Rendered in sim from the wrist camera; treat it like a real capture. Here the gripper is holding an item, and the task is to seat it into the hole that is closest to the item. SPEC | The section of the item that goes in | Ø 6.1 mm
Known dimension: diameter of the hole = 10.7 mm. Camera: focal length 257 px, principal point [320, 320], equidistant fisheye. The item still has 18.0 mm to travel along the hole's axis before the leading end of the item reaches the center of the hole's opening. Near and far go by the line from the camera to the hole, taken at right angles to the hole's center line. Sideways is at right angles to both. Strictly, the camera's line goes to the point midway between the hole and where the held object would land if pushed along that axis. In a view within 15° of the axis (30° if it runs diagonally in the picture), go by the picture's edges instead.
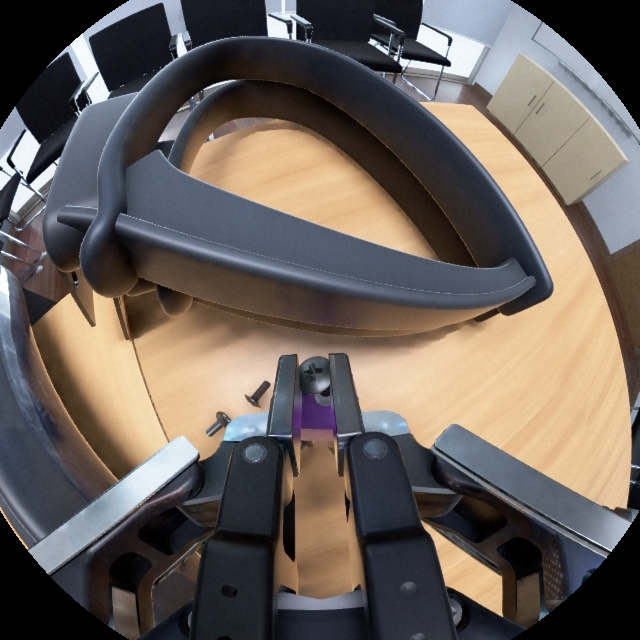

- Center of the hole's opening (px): [326, 394]
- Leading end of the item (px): [327, 390]
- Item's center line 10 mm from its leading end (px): [319, 381]
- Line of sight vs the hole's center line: 24°
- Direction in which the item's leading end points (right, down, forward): [0.31, 0.58, 0.75]
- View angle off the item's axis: 27°
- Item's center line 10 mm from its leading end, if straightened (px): [322, 380]
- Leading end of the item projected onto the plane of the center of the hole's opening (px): [334, 405]
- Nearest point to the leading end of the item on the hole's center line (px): [318, 378]
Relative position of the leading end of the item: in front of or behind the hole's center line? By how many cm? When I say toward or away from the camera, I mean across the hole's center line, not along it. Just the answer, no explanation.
0.71 cm in front
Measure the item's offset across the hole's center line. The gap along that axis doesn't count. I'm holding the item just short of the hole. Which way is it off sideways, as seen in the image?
Right.
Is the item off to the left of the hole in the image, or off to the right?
It's off to the right.
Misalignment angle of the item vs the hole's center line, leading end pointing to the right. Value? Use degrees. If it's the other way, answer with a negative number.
6
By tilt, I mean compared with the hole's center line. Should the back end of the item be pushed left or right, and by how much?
Right, 6°
